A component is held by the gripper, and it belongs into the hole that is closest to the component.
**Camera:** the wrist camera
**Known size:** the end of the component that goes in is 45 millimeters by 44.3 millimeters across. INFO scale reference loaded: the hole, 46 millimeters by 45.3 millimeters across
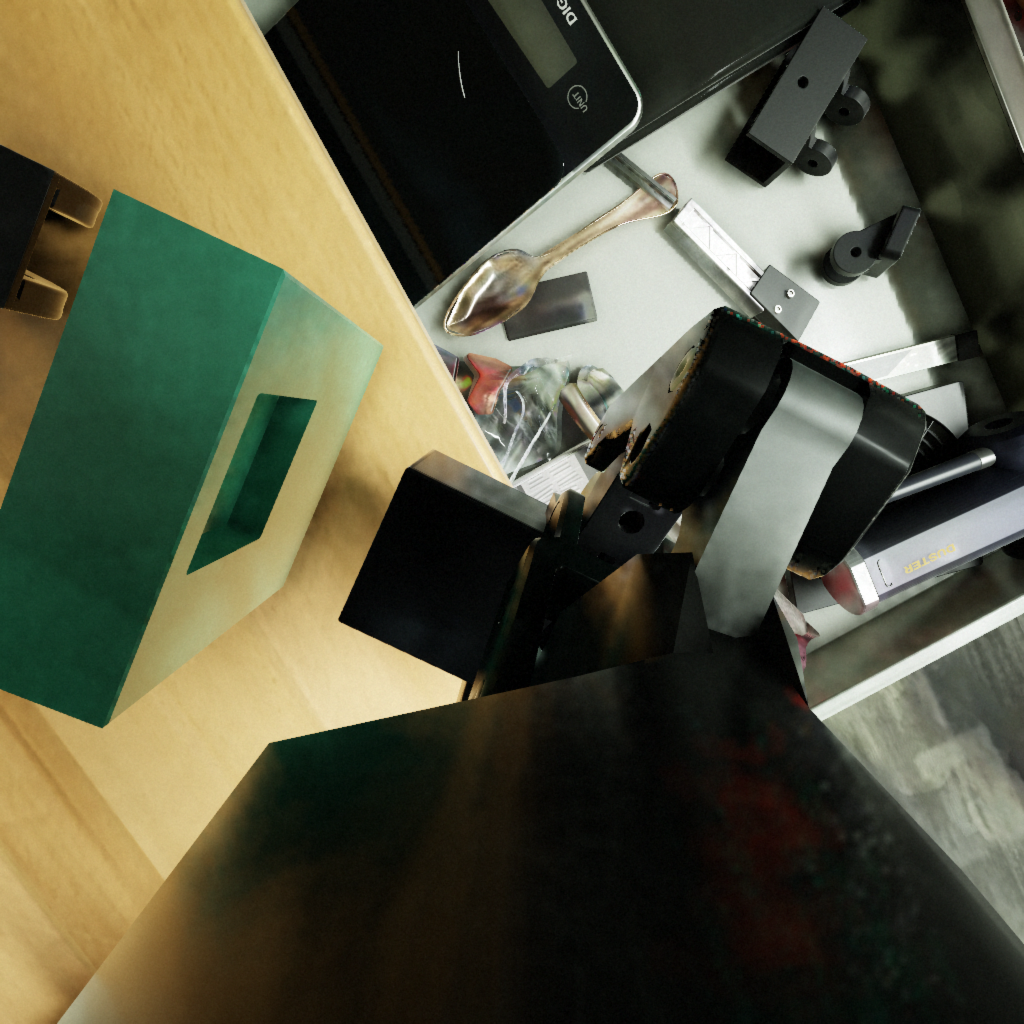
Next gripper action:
Turn the component 4 degrees clockwise, as seen from its back end. Move the component 2 mm toward the bottom of the picture and 9 mm toward the viewer. Then guide it straight in.
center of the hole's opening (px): (259, 477)
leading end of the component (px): (387, 525)
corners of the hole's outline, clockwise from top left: (258, 392), (317, 400), (260, 538), (185, 576)
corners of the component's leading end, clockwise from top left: (406, 465), (430, 447), (374, 569), (335, 621)
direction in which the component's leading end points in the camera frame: [-0.90, -0.43, -0.09]
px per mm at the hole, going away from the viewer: 1.2
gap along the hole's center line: 34 mm
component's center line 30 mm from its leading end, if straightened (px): (485, 567)
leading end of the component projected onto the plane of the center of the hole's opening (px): (272, 474)
